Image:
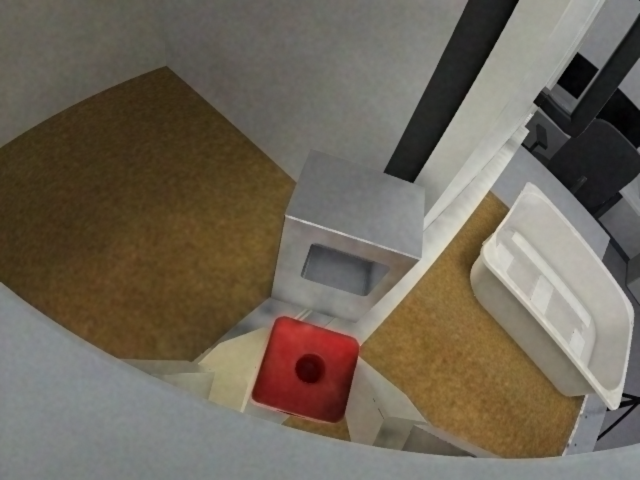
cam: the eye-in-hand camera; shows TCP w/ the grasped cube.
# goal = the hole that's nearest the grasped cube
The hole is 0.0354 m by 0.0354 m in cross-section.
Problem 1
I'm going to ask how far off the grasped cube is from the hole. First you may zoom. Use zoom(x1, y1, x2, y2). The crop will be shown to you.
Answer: zoom(210, 200, 470, 460)
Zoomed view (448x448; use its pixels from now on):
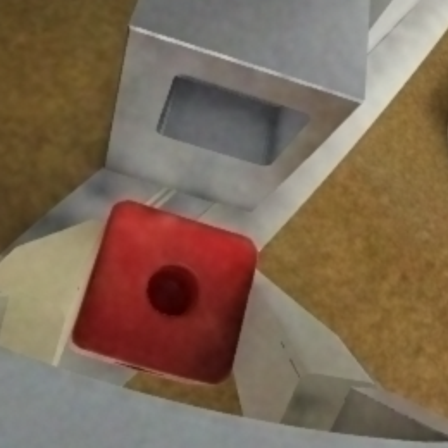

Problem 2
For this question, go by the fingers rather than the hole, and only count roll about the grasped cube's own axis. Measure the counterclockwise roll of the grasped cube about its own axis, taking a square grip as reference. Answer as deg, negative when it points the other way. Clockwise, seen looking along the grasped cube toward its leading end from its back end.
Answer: -3

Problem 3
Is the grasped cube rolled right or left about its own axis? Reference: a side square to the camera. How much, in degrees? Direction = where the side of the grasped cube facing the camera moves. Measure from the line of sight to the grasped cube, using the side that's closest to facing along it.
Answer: Right, 8°

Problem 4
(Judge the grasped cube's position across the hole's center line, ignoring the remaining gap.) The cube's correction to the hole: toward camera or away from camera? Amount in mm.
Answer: Toward camera, 3.7 mm.

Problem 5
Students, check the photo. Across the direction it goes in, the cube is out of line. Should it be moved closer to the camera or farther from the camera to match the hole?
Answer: Closer

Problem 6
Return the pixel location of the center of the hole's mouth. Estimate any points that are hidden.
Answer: [227, 125]

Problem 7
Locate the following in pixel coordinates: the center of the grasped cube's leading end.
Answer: [175, 234]

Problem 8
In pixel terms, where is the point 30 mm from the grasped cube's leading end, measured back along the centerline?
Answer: [144, 350]

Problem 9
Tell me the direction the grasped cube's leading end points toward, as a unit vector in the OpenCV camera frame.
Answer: [0.24, -0.80, 0.55]

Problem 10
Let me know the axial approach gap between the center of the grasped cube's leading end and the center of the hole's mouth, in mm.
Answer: 31.5 mm

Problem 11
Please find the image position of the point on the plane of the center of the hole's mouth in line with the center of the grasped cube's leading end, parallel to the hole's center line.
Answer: [204, 126]

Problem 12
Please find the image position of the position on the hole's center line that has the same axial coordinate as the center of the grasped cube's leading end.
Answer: [201, 236]
